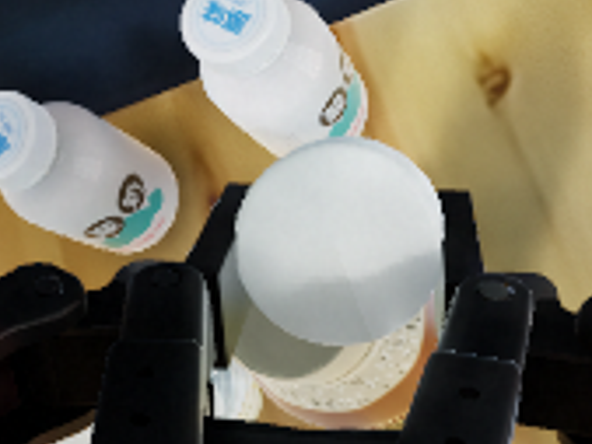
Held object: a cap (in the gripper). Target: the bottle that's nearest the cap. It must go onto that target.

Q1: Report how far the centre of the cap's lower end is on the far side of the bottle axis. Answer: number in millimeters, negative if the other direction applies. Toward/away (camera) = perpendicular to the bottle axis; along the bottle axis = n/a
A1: -8.6
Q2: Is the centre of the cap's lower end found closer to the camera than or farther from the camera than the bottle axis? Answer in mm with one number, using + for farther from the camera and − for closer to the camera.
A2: -8.6
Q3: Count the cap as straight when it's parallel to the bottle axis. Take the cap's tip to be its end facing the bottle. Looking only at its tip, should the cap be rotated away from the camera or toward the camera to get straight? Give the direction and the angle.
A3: Toward the camera, 14.6°
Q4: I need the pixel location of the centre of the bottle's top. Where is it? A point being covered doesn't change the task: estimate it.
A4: (284, 308)
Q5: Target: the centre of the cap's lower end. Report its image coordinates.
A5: (345, 232)
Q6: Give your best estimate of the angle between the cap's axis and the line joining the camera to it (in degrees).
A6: 12.1
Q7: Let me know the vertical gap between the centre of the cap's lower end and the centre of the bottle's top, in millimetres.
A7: 10.1
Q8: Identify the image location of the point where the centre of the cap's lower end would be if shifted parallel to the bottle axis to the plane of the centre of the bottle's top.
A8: (356, 240)
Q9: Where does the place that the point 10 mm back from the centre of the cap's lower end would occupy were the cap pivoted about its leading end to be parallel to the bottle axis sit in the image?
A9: (333, 224)
